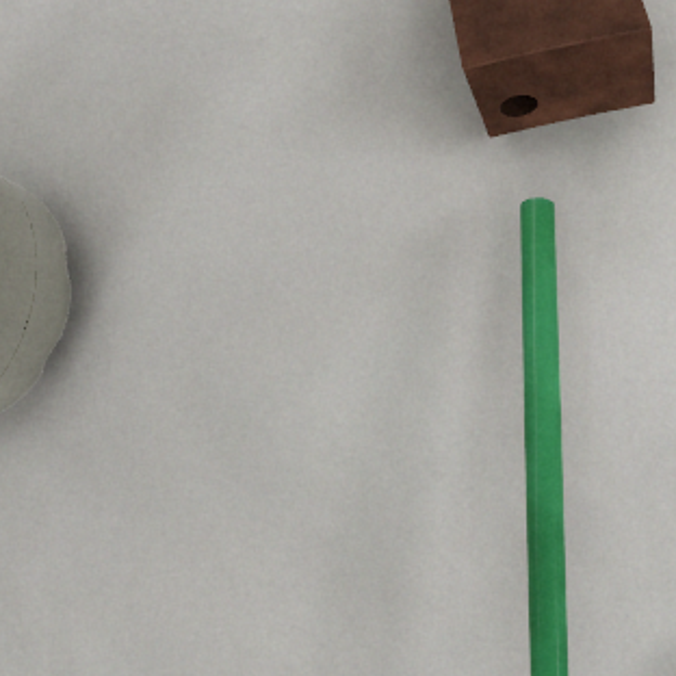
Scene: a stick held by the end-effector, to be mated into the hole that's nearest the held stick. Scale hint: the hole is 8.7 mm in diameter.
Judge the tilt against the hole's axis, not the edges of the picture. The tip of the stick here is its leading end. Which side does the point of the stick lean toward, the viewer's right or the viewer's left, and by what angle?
The viewer's right, 8.9°

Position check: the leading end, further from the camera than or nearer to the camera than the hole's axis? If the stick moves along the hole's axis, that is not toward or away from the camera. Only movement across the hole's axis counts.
Further

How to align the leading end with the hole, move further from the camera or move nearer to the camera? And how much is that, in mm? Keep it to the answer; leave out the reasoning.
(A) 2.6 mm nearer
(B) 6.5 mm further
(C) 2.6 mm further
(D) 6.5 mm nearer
D

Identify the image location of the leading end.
[537, 205]

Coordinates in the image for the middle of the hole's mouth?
[518, 106]

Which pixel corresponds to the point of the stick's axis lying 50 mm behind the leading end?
[543, 417]

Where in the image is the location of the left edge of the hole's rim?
[500, 110]

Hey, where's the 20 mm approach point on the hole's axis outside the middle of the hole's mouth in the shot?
[534, 176]

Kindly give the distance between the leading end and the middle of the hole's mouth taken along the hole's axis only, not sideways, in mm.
24.1 mm

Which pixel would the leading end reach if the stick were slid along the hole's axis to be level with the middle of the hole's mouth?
[519, 122]

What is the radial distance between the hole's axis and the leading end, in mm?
6.6 mm
